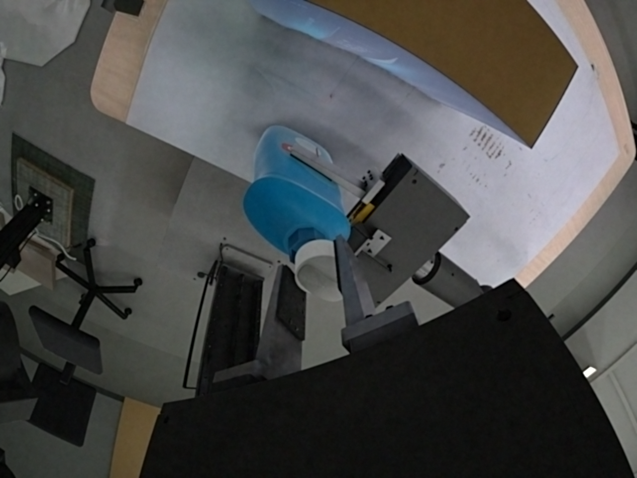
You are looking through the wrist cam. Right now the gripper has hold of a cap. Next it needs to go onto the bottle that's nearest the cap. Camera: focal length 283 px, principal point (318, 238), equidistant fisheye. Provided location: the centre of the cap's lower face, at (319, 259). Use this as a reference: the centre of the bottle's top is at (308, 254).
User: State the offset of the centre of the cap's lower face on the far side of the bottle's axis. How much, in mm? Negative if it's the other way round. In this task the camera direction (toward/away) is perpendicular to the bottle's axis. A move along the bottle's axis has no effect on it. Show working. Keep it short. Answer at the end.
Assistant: Leading end at (319, 259), bottle at (308, 254)
Gap along the axis ≈ 4.3 mm
Pushed straight on, it lands at (319, 255)
Its miss has a component of 2.0 px farther from the camera
Scale that way ≈ 1.16 px/mm
Offset = 2.0 / 1.16 = 1.7 mm
Final answer: 1.7
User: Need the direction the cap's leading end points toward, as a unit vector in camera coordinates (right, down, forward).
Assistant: [-0.08, -0.60, 0.80]
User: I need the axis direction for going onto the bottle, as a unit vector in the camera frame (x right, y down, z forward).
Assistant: [-0.09, -0.61, 0.79]
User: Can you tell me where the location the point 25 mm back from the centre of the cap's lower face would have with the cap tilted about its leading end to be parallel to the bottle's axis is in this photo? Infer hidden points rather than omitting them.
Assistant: (323, 288)
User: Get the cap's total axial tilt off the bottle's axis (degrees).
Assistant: 1°
